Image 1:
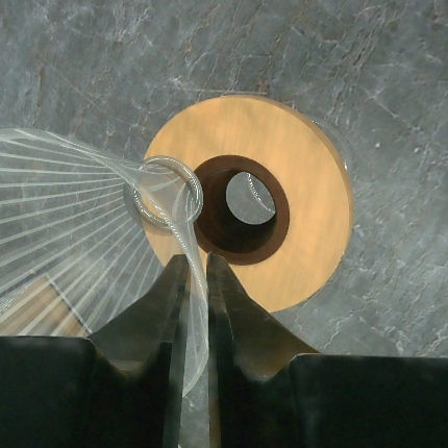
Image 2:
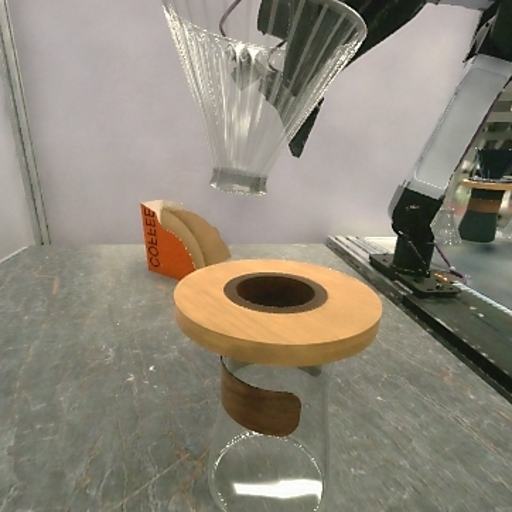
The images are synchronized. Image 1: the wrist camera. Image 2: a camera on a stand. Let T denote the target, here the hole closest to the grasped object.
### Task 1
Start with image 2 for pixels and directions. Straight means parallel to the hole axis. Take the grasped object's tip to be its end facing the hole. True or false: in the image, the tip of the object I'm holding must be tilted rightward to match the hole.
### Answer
True

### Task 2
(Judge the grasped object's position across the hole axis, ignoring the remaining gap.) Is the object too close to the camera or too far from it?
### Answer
Too far

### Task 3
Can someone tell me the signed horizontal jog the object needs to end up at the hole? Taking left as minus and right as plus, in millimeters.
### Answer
+24.0 mm

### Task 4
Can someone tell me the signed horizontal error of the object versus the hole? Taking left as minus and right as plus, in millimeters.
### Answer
-24.0 mm
